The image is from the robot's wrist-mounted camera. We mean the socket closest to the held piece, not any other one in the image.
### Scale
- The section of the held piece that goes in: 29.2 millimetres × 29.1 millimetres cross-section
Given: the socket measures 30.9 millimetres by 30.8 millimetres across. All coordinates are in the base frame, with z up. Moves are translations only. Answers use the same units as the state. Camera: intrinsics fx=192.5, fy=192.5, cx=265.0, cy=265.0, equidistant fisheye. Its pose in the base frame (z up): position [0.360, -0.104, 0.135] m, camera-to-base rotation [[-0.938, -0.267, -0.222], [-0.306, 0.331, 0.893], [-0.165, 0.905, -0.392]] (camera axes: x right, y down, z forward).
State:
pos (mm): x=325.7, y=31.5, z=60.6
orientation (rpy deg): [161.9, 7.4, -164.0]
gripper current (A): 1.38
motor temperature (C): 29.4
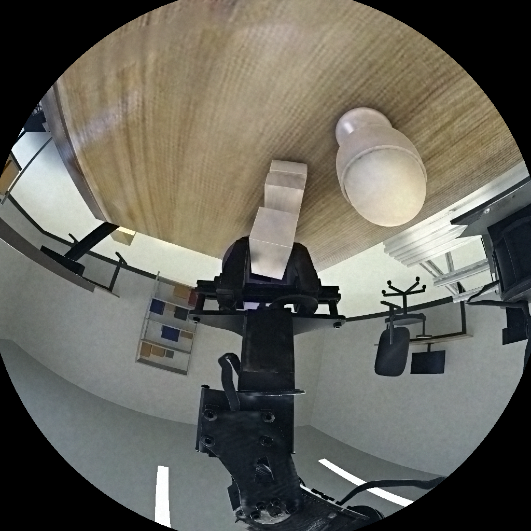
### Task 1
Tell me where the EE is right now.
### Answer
x=325.7, y=31.5, z=60.6

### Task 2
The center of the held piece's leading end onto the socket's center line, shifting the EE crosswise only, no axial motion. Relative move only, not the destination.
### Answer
x=10.8, y=3.2, z=3.0

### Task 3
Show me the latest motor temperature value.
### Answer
29.4 C
